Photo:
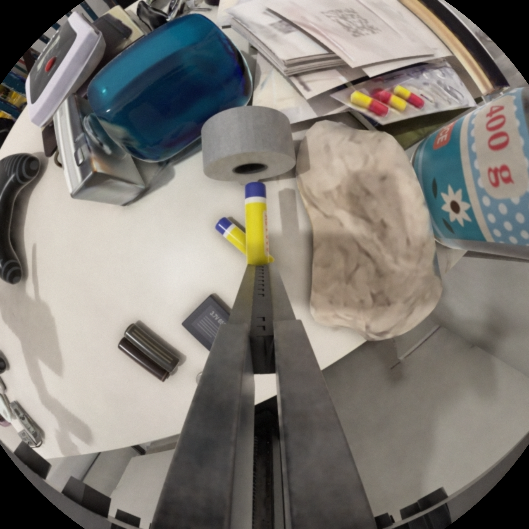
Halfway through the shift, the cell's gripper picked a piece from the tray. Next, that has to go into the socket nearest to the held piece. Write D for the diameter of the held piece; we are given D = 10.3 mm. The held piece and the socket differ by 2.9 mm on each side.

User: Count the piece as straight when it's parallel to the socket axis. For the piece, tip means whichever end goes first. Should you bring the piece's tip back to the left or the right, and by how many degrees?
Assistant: The left, 4°

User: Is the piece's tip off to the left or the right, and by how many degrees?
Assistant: The right, 4°

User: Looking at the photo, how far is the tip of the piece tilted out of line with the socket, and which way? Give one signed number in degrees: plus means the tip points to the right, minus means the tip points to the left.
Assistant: 4°

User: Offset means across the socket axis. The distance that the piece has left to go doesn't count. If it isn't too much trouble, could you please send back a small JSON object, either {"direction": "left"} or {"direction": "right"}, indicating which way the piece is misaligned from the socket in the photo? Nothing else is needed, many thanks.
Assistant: {"direction": "right"}

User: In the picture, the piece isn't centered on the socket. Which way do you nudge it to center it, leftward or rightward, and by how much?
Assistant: Leftward, 2 mm

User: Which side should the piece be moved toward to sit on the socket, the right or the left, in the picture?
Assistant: left

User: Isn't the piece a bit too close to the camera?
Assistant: Yes

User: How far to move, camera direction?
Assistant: 5 mm away from the camera.

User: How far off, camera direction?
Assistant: 5 mm too close to the camera.

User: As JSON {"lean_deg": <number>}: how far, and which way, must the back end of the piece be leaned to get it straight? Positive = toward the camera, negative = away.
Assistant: {"lean_deg": -7}

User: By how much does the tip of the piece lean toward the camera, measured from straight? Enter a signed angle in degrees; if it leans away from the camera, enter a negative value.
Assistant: -7°

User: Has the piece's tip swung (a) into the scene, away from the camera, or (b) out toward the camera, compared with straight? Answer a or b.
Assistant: a
